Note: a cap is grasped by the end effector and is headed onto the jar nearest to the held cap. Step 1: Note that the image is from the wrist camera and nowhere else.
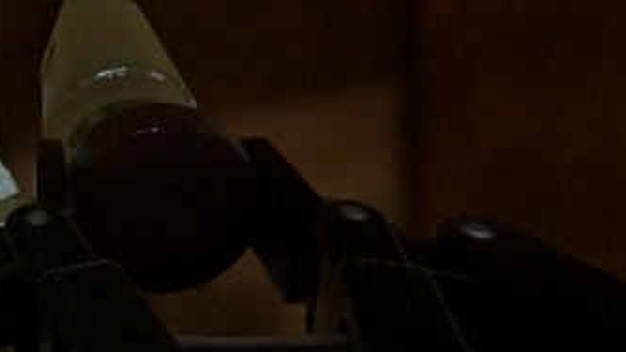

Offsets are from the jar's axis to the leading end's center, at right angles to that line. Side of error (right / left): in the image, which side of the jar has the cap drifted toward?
Right
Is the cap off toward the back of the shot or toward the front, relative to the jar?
Toward the back
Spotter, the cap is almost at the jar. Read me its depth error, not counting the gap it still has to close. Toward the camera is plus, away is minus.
-3.8 mm
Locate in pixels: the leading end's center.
(154, 186)
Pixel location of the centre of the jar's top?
(131, 162)
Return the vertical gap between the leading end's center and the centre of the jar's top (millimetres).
6.7
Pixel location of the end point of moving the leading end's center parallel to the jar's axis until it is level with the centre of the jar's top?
(149, 171)
